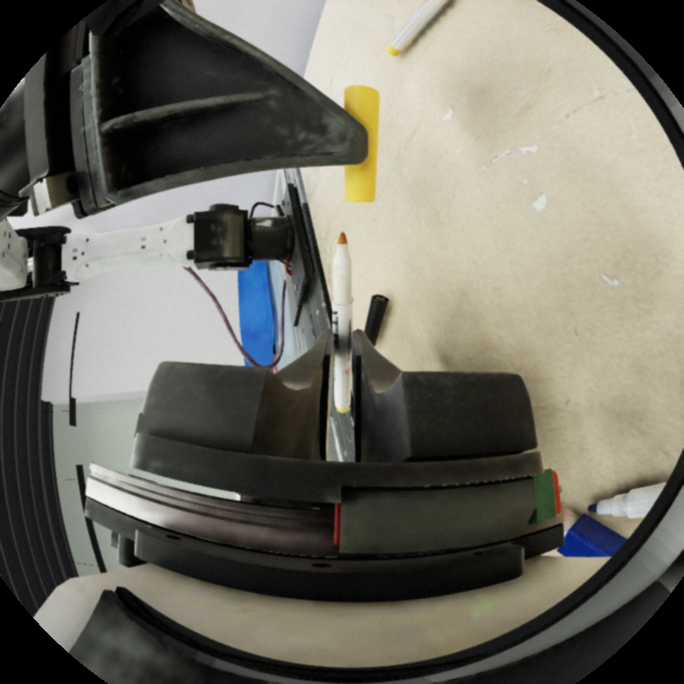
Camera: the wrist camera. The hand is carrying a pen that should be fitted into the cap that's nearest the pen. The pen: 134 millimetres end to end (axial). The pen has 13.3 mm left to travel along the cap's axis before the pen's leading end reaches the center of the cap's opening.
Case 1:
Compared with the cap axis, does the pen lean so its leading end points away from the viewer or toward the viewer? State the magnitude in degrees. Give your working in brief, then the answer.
Leading end at x=342, y=232
50 mm back along its center line: x=342, y=324
If it were straight, that would be at x=342, y=338
The difference has a component of 11.8 px away from the viewer
At about 1.14 px/mm, that's 11.8 / 1.14 = 10.4 mm
Its rear end leans asin(10.4 / 50) = 12° that way, so its leading end points toward the viewer
Answer: 12° toward
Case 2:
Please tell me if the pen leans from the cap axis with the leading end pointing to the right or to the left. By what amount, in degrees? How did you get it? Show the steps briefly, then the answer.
Leading end at x=342, y=232
50 mm back along its center line: x=342, y=324
If it were straight, that would be at x=342, y=338
The difference has a component of 0.5 px to the left
At about 2.07 px/mm, that's 0.5 / 2.07 = 0.2 mm
Its rear end leans asin(0.2 / 50) = 0° that way
Answer: 0°
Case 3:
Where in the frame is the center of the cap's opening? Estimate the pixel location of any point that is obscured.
x=360, y=200
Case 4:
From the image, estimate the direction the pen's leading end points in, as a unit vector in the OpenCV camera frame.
[0.00, -0.67, -0.74]
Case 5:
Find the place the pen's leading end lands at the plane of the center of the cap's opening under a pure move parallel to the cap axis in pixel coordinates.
x=342, y=198
